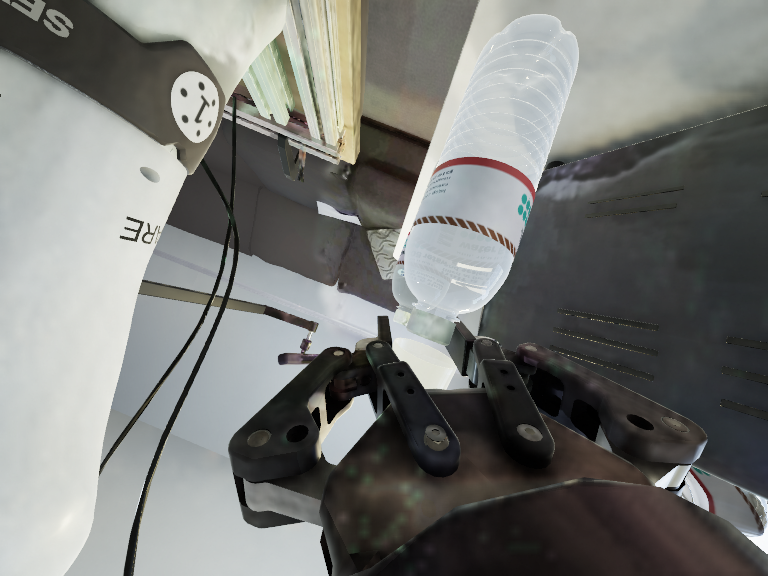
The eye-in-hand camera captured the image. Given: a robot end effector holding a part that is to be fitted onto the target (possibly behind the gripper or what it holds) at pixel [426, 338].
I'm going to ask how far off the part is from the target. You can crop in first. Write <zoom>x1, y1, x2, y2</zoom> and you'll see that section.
<zoom>380, 310, 480, 410</zoom>
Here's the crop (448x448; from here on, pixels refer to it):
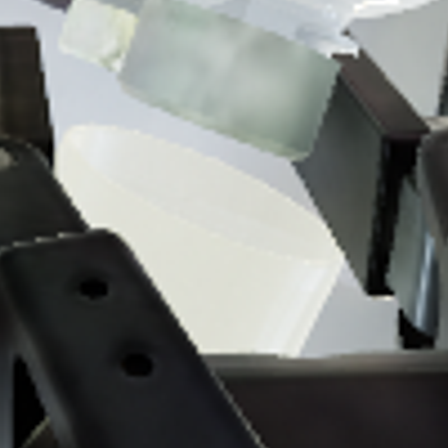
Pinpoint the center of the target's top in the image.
[207, 126]
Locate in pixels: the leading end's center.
[202, 187]
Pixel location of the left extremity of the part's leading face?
[66, 127]
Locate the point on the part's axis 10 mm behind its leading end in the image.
[175, 255]
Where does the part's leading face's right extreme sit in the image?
[346, 250]
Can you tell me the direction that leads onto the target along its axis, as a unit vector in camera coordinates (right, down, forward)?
[0.36, -0.93, 0.09]
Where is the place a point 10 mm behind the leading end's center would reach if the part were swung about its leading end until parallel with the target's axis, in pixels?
[176, 259]
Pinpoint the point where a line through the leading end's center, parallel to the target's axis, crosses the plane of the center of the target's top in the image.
[222, 132]
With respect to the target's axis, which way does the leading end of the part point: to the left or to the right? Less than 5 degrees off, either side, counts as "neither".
neither
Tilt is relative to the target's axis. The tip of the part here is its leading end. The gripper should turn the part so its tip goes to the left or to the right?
So the tip goes to the left.
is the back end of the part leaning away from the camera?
yes
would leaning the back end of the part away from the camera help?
no
